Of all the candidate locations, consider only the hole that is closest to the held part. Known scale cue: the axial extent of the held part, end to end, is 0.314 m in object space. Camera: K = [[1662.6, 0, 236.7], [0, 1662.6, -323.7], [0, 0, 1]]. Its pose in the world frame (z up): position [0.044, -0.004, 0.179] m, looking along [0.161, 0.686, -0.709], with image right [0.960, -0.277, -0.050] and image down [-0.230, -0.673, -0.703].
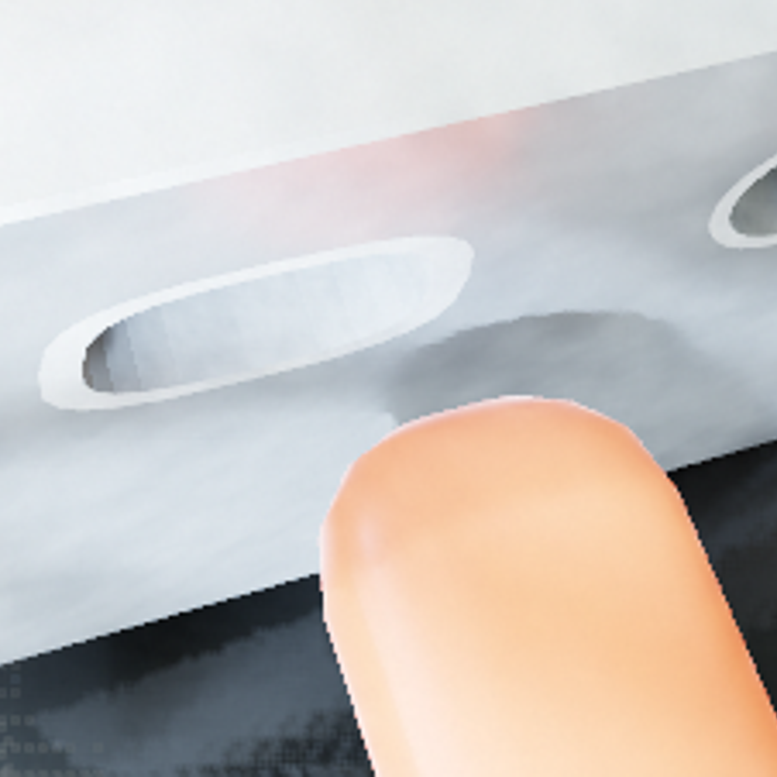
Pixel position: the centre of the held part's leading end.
(454, 426)
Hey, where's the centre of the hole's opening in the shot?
(261, 324)
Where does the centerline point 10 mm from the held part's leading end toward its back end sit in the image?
(540, 651)
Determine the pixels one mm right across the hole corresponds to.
20.7
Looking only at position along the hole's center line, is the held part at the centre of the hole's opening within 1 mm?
No
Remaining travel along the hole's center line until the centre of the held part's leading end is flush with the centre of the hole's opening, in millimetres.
6.7 mm
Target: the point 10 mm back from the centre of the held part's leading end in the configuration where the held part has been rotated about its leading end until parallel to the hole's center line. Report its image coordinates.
(539, 652)
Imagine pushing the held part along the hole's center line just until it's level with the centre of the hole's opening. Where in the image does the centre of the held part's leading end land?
(406, 295)
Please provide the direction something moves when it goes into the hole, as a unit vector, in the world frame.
[0.00, 1.00, 0.00]
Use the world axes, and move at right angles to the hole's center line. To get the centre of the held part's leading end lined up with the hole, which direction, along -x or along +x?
-x
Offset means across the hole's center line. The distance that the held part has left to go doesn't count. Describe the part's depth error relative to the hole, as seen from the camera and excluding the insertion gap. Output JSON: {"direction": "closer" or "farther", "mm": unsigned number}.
{"direction": "farther", "mm": 2.8}
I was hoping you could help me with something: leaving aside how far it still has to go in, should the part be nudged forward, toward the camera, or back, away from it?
forward
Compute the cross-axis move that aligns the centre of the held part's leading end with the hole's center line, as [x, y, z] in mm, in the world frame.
[-7.5, 0.0, 1.8]
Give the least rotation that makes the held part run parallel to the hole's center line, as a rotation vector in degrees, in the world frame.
[1, 0, 0]
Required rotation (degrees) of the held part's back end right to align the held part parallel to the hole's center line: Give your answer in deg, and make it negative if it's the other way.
0
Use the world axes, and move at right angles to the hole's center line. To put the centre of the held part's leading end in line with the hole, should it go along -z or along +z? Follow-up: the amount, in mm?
1.8 mm +z
